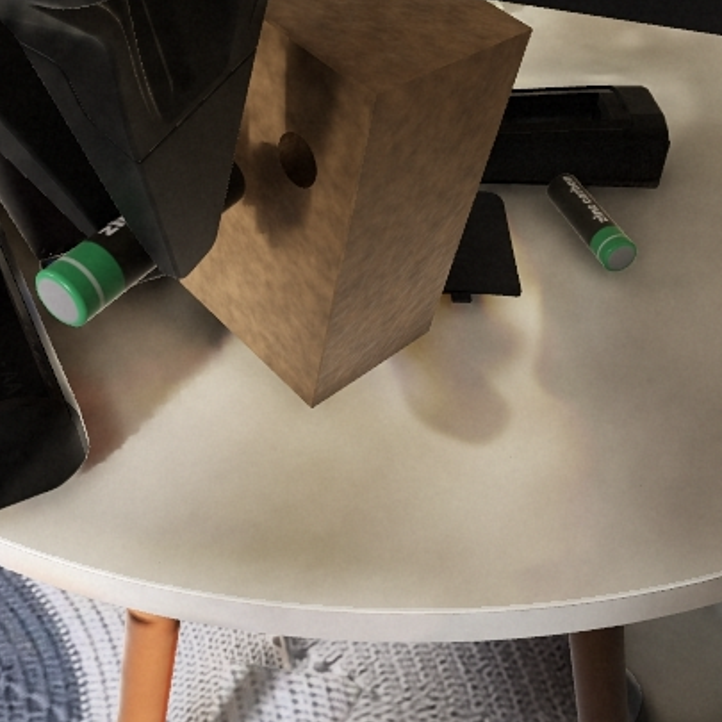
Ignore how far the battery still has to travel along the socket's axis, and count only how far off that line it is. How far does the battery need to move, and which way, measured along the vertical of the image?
3 mm toward the bottom
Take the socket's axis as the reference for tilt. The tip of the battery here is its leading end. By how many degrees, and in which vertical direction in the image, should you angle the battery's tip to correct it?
9.6° down
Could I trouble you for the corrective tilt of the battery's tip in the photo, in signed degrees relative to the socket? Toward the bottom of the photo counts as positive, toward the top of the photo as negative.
+9.6°
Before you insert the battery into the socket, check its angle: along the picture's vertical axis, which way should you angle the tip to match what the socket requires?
Down
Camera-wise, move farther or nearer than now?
Nearer
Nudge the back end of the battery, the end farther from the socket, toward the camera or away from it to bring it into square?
Away from it
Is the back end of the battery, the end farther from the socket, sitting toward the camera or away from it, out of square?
Toward the camera
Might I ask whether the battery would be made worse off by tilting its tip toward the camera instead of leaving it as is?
No
